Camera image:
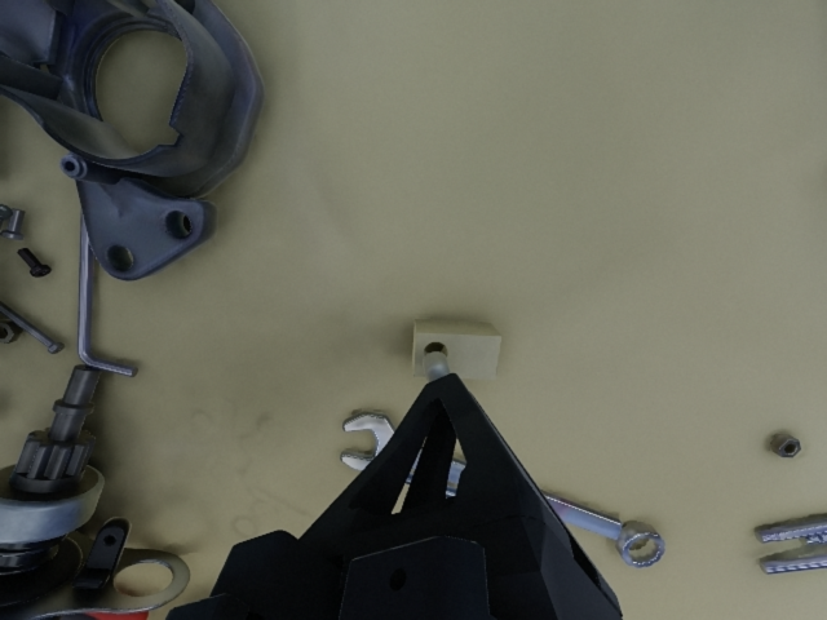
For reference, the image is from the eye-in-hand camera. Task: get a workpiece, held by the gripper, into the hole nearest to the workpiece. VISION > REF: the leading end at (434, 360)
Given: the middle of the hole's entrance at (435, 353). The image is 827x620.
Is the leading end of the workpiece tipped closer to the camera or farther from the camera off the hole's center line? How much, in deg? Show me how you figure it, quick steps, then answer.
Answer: Leading end at (434, 360)
10 mm back along its center line: (438, 376)
If it were straight, that would be at (436, 369)
The difference has a component of 7.4 px farther from the camera
At about 2.14 px/mm, that's 7.4 / 2.14 = 3.5 mm
Its tail end leans asin(3.5 / 10) = 20° that way, so its leading end points closer to the camera
=> 20 deg closer

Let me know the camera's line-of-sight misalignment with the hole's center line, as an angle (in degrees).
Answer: 22

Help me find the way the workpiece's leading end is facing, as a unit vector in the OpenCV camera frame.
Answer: [-0.10, -0.56, 0.82]

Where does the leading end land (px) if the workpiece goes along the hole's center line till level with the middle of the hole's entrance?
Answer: (433, 353)

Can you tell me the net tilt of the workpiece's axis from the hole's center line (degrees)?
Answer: 20
